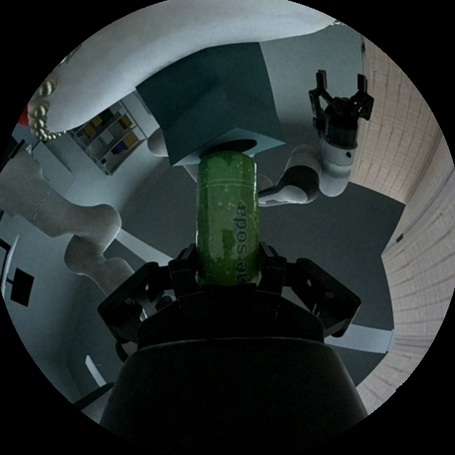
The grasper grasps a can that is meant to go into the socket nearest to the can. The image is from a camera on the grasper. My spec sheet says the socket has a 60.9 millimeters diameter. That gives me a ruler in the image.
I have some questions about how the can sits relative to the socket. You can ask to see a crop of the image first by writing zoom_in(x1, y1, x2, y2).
zoom_in(120, 100, 350, 330)
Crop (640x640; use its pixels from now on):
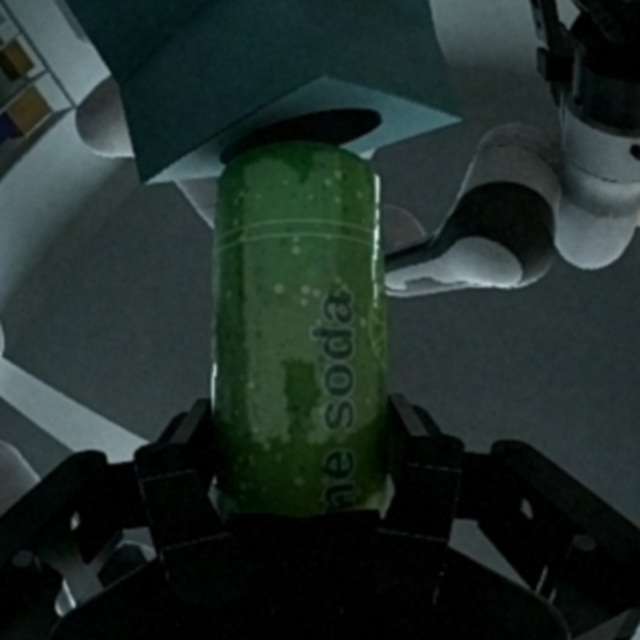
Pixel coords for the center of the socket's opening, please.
[301, 139]
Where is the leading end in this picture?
[297, 172]
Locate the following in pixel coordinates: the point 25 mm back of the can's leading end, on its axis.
[298, 239]
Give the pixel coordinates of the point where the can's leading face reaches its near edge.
[292, 137]
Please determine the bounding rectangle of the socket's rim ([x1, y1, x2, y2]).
[219, 108, 383, 166]
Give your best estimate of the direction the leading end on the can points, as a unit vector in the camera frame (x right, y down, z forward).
[-0.01, -1.00, 0.05]
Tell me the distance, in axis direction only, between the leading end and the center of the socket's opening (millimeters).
12.4 mm
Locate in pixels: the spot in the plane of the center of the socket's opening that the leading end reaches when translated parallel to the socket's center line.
[288, 140]
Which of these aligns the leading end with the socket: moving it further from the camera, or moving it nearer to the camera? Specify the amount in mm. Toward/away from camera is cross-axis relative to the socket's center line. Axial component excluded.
Unclear from this view: somewhere between 1.0 mm further and 14.0 mm further. A closer look or another angle would help.
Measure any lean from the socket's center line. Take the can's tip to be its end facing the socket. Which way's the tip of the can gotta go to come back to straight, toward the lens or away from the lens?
Toward
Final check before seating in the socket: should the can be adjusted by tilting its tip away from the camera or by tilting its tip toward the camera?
It should be adjusted by tilting its tip 17.0° toward the camera.
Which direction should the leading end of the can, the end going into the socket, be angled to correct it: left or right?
left
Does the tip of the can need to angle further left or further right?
Further left
